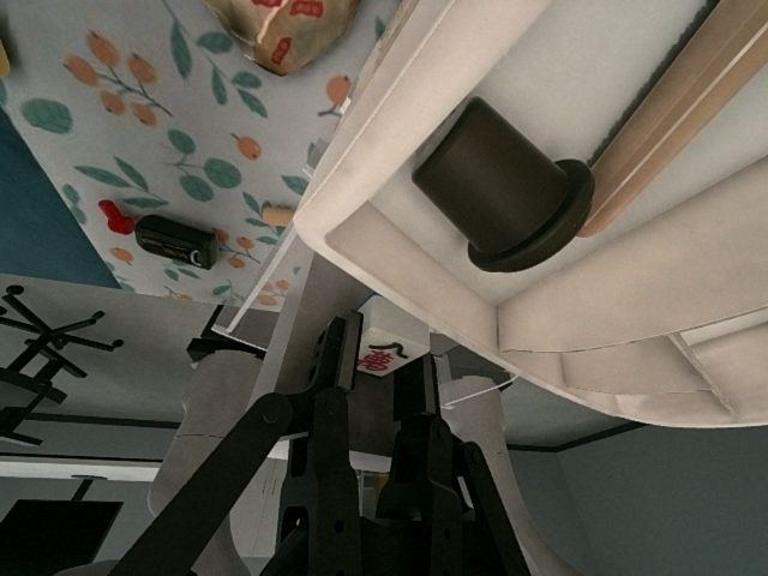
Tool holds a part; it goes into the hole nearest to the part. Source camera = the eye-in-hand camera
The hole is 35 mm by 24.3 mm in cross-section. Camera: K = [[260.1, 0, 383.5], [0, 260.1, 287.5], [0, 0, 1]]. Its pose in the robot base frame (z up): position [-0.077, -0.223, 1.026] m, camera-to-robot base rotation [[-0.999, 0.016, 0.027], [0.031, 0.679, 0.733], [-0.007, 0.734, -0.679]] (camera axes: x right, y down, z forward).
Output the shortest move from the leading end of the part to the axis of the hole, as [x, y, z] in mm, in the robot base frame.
[-0.6, 0.5, -1.4]

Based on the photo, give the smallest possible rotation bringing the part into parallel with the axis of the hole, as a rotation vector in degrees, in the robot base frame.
[3, -3, -6]

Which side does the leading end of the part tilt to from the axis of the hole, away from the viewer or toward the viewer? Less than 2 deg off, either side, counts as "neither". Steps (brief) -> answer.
If it were straight, the part would be seen about 42° from end-on
It's seen about 35° from end-on
Its back end leans 42 - 35 = 7° toward the viewer, so its leading end points away from the viewer
=> Away
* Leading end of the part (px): (359, 352)
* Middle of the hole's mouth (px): (358, 351)
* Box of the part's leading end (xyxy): [329, 326, 383, 377]
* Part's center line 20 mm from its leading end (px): (377, 338)
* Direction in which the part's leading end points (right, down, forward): [-0.54, 0.51, 0.67]
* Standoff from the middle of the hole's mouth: 2.2 mm
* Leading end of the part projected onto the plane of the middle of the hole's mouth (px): (357, 353)
